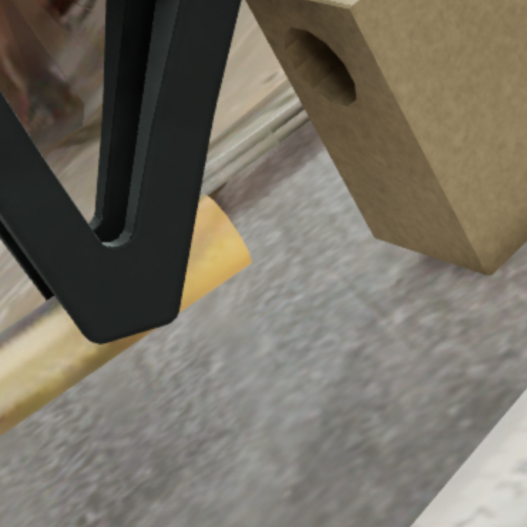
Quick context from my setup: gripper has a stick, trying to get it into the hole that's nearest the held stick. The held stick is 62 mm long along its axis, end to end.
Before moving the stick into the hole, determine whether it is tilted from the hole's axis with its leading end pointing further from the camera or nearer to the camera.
nearer
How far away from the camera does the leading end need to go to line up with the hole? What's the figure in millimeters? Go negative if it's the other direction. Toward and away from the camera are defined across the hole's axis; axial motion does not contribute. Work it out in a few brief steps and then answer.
Leading end at (226, 228), hole at (319, 66)
Gap along the axis ≈ 32.3 mm
Pushed straight in, it lands at (363, 104)
Its miss has a component of 7.5 px nearer to the camera
Scale that way ≈ 2.48 px/mm
Offset = 7.5 / 2.48 = 3.0 mm
=> 3.0
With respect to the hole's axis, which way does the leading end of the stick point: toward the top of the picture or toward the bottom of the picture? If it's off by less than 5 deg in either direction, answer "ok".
down
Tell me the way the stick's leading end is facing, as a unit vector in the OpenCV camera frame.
[0.81, -0.55, 0.18]
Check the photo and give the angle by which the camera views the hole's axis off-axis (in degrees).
66 deg
